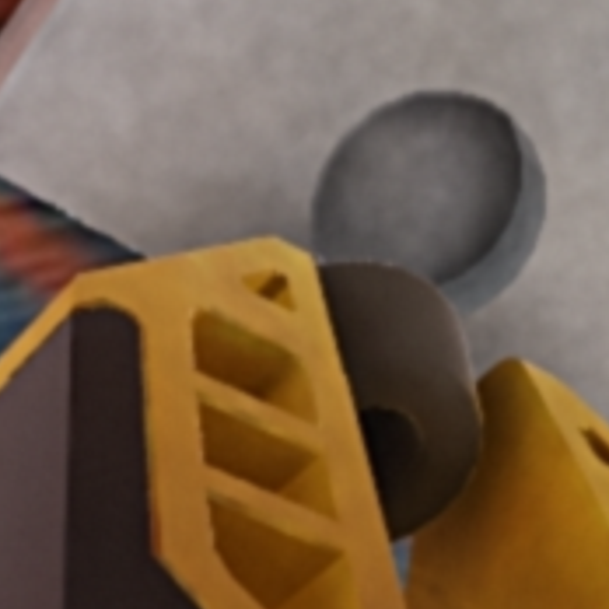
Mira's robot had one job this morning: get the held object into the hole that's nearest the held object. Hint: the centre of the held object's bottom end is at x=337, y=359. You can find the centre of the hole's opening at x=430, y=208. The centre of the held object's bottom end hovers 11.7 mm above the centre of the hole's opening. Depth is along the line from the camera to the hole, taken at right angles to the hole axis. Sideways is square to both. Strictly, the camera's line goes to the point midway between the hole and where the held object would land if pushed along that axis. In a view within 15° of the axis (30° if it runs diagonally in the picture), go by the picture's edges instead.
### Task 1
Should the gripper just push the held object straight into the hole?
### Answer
Not yet. Tilt the held object's rear end 9° to the right and 13° nearer to the camera, pivoting on its leading end. Move the held object 15.9 mm to the right and 2.8 mm nearer to the camera. Then slide it straight in.
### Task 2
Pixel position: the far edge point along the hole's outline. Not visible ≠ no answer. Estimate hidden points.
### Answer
x=485, y=305
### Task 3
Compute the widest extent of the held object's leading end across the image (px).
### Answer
257 px
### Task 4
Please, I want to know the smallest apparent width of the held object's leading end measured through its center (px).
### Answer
196 px
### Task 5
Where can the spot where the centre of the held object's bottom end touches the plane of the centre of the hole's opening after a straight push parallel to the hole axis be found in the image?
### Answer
x=314, y=309
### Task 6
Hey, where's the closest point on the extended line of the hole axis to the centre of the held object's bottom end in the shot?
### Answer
x=461, y=251
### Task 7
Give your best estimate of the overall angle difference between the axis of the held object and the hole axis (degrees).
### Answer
15°
